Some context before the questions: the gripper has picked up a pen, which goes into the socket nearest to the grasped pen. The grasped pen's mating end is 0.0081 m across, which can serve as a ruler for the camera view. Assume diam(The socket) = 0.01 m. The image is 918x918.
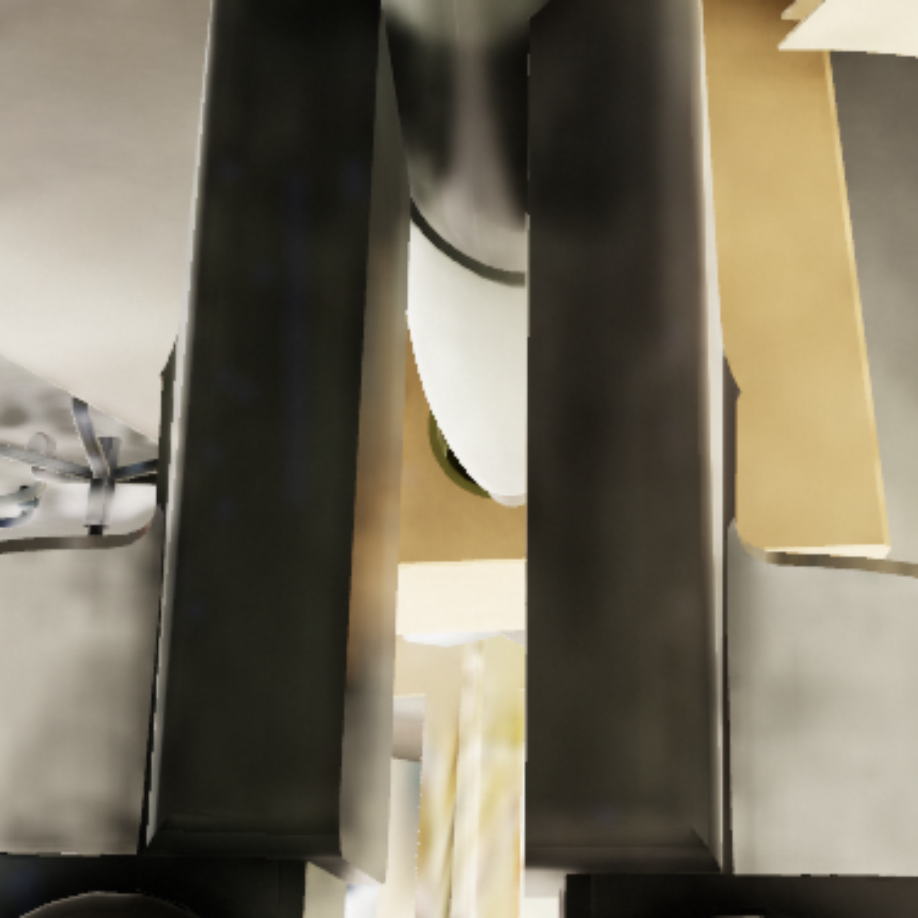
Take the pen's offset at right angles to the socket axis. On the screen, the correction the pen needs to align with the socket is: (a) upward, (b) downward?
(a) upward
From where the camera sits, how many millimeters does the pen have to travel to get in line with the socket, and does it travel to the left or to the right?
1 mm, to the left
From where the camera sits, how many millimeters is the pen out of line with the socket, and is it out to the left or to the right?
1 mm, to the right
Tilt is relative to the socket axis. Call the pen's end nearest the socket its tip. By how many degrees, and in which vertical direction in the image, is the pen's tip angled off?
3.0° down
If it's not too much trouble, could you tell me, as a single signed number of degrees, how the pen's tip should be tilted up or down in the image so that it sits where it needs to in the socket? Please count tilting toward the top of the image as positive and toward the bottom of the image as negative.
+3.0°
